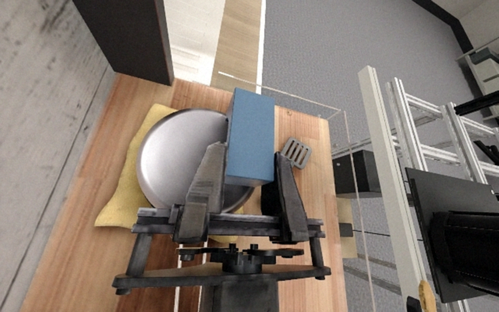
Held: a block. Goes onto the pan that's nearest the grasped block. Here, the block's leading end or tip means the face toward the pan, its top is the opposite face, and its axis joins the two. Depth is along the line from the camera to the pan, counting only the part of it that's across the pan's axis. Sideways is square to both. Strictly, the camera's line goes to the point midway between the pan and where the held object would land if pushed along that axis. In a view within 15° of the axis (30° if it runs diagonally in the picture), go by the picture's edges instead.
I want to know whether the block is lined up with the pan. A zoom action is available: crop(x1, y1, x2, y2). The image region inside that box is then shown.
crop(100, 50, 360, 310)
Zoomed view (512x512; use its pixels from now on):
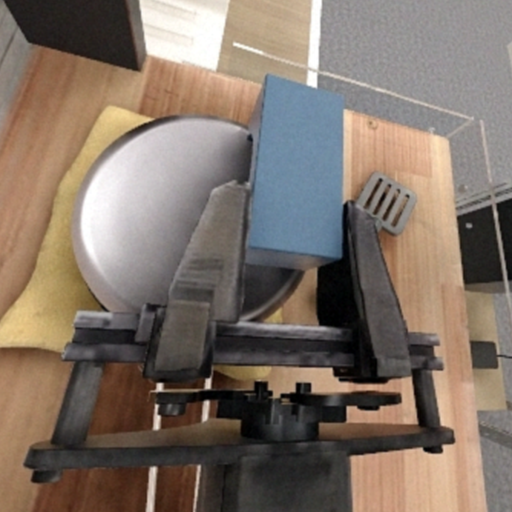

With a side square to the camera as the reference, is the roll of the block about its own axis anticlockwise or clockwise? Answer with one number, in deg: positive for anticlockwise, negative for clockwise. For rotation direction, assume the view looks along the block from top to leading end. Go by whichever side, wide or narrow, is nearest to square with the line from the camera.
+31.3

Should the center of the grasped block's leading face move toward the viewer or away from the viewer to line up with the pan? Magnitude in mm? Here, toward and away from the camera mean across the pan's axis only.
21.7 mm toward

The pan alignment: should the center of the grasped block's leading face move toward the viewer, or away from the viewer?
toward
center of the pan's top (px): (208, 213)
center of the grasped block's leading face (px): (277, 191)
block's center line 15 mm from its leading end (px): (288, 177)
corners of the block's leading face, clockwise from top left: (249, 119), (313, 135), (307, 270), (231, 262)
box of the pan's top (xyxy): [76, 114, 313, 334]
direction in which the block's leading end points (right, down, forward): [-0.33, 0.29, 0.90]
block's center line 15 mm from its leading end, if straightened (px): (288, 178)
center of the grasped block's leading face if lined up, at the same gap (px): (209, 212)
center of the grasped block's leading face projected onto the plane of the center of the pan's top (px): (276, 192)
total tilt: 0.9 deg
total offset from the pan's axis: 28.5 mm
